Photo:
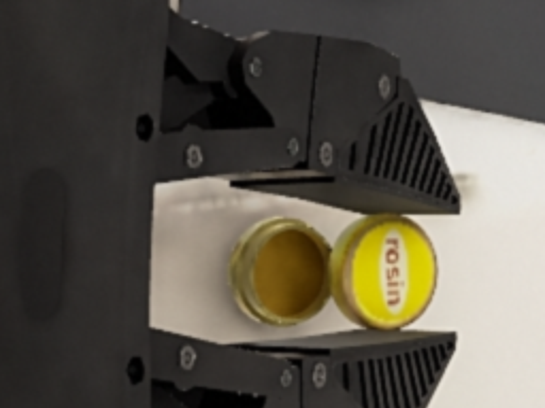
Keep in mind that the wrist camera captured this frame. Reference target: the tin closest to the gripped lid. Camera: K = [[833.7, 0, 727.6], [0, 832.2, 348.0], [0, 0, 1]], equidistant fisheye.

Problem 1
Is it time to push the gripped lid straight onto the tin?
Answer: No. Swing the gripped lid's rear end 4 degrees down in the image, pivoting on its leading end. Shift the gripped lid 4.0 mm down in the image and 15.2 mm closer to the camera. Then slide it straight on.
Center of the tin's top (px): (294, 274)
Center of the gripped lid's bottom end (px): (377, 271)
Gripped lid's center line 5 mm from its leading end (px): (387, 271)
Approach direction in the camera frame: [-0.80, -0.14, 0.58]
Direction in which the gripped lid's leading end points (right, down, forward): [-0.83, -0.07, 0.56]
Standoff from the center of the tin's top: 19.4 mm
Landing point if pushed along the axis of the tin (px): (344, 267)
